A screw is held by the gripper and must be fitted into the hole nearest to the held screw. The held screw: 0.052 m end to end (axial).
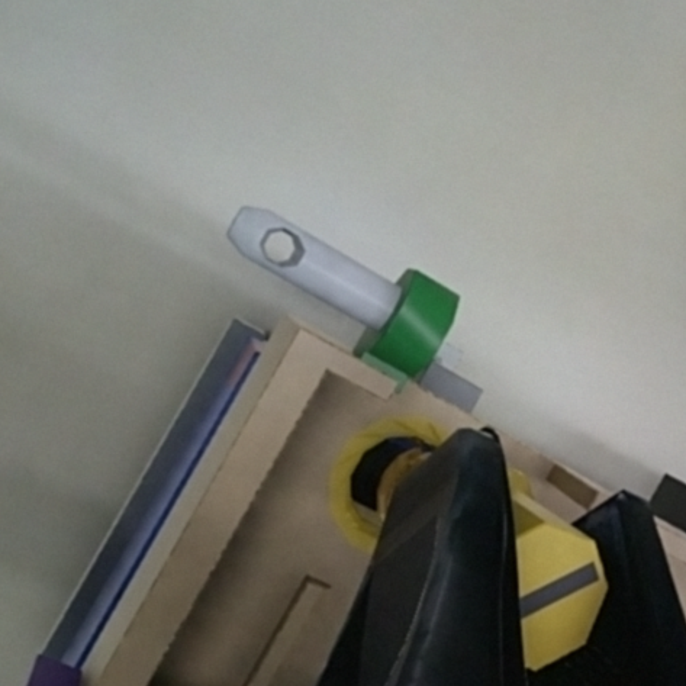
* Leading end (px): [422, 495]
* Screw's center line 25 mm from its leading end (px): [470, 537]
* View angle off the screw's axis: 23.3°
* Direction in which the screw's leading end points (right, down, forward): [-0.39, -0.18, 0.90]
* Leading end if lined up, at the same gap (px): [413, 502]
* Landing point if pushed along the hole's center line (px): [411, 481]
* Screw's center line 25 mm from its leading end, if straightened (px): [455, 535]
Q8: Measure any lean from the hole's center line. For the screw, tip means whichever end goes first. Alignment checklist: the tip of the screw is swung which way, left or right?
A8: left
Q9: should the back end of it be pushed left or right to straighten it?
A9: left
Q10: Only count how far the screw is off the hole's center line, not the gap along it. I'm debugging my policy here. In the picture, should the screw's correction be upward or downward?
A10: Downward
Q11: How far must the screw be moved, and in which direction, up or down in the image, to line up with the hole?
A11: 1.2 mm down
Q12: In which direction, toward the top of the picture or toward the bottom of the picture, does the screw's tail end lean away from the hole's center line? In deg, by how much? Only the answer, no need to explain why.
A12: 1.0° down
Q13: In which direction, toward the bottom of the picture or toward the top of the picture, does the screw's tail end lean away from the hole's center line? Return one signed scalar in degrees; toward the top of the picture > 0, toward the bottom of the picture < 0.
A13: -1.0
